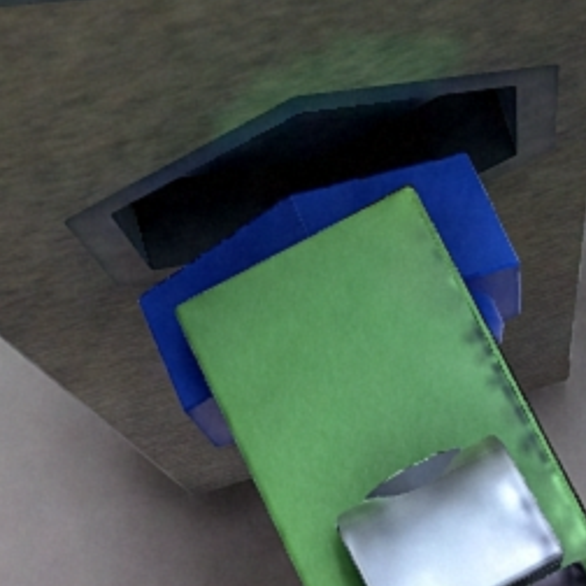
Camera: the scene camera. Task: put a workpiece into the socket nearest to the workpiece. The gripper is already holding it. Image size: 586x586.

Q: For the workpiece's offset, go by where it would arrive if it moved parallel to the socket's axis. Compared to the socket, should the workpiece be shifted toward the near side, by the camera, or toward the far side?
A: Toward the near side, 5 mm.

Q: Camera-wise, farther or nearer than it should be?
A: Farther

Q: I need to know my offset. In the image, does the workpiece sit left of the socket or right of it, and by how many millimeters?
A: Left of it, 3 mm

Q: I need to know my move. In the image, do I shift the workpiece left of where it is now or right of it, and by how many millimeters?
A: Right of it, 3 mm

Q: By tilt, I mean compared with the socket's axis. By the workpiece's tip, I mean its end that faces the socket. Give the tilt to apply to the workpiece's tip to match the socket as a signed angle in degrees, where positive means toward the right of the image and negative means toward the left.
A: +6.7°

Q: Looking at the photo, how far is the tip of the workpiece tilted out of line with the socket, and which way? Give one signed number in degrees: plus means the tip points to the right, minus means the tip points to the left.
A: -6.7°

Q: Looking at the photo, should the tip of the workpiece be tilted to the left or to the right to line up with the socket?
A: To the right.
